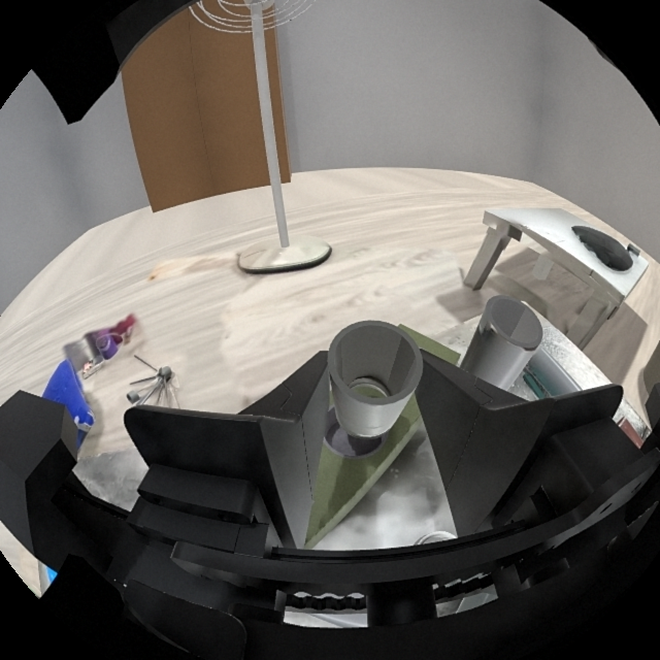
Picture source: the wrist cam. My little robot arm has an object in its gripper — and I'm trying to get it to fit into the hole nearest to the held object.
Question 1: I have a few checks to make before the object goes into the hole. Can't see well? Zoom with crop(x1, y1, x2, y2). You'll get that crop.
crop(240, 250, 480, 490)
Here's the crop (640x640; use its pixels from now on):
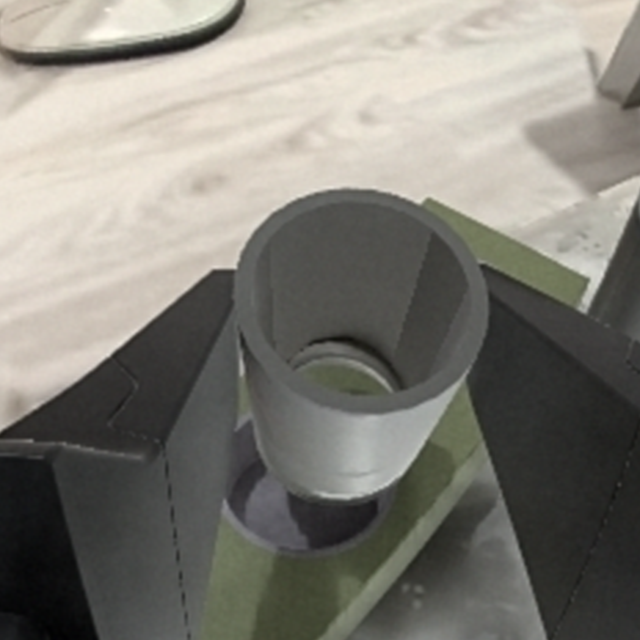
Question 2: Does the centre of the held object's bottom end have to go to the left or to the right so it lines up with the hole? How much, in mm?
6 mm left
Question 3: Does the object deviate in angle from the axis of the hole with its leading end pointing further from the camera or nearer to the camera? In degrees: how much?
14° further
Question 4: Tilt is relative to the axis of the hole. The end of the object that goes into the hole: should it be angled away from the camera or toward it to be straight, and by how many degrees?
Toward the camera, 14°
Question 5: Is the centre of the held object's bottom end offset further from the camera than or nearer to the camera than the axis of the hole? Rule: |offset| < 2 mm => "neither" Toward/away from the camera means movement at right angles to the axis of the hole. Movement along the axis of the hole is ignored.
Further
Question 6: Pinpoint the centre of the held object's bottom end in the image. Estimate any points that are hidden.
[335, 428]
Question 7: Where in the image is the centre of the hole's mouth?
[303, 473]
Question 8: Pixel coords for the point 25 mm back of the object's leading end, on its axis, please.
[343, 388]
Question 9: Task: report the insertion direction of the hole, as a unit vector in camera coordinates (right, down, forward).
[0.06, 0.73, 0.68]
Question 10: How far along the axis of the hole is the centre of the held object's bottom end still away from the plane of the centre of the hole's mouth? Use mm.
8 mm
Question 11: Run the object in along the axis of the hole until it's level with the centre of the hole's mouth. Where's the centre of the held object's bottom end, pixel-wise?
[334, 446]
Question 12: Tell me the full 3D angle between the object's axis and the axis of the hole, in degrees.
14
